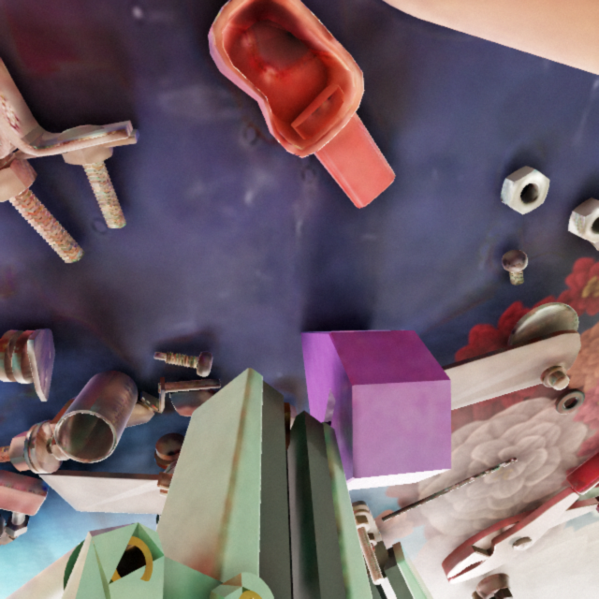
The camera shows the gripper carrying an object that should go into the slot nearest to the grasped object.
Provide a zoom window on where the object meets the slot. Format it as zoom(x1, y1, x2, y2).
zoom(250, 360, 390, 500)
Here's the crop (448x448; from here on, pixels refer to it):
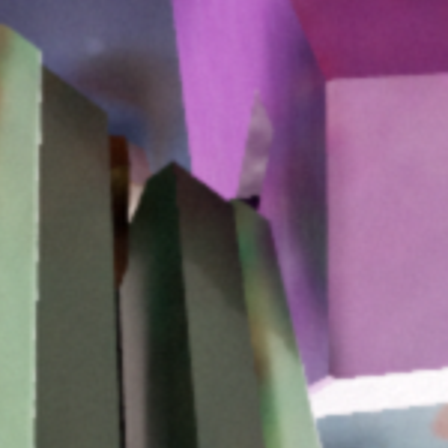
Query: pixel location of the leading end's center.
[126, 213]
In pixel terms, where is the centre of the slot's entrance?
[253, 166]
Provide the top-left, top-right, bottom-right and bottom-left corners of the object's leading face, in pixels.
[124, 131], [131, 170], [128, 294], [122, 252]
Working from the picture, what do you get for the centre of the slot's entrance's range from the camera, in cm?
13.6 cm
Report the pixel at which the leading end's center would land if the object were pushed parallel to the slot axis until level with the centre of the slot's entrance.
[284, 201]
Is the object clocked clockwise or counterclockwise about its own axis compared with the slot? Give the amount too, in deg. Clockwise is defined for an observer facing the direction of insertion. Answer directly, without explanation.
counterclockwise, 4.1 degrees
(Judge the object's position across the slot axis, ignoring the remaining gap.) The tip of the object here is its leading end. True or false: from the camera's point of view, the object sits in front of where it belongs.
True
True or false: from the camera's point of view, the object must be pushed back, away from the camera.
True
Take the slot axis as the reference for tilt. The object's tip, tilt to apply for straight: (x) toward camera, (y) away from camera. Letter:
y
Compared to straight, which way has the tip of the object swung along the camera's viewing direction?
Toward the camera
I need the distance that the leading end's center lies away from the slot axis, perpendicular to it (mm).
9 mm
